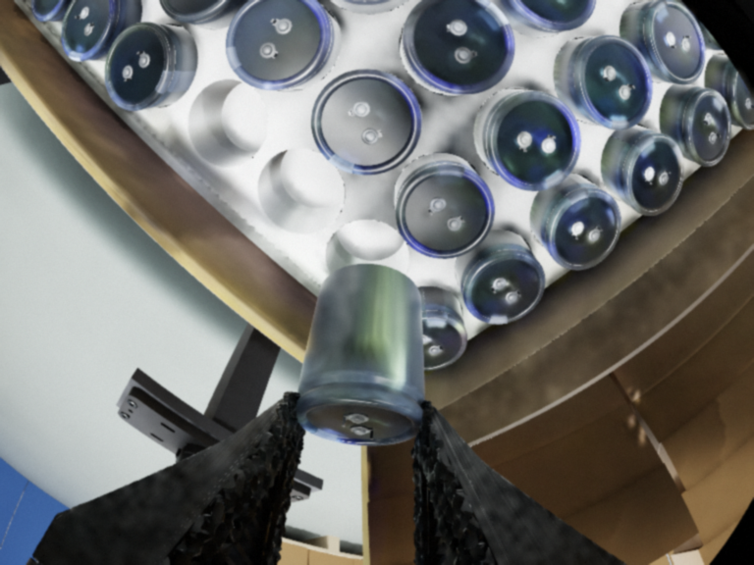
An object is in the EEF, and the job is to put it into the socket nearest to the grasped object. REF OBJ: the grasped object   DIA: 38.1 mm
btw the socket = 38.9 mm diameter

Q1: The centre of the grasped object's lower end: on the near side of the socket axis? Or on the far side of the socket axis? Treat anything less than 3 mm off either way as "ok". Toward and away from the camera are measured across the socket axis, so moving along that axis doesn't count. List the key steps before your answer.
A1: Leading end at (369, 299), socket at (367, 259)
Gap along the axis ≈ 33.9 mm
Pushed straight in, it lands at (374, 256)
Its miss has a component of 3.8 px to the near side
Scale that way ≈ 1.89 px/mm
Offset = 3.8 / 1.89 = 2.0 mm
So: ok

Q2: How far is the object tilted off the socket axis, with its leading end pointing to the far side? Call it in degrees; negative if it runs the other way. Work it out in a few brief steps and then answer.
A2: If it were straight, the object would be seen about 36° from end-on
It's seen about 48° from end-on
Its back end leans 48 - 36 = 12° to the far side, so its leading end points to the near side
So: -12
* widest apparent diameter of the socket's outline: 85 px
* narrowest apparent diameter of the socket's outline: 73 px
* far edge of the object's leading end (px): (365, 329)
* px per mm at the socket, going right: 2.2
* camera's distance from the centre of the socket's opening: 15.5 cm
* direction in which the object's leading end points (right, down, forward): [0.05, -0.71, 0.71]
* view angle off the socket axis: 29 degrees
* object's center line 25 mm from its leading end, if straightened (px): (364, 345)
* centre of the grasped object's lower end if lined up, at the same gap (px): (360, 302)
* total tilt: 12 degrees
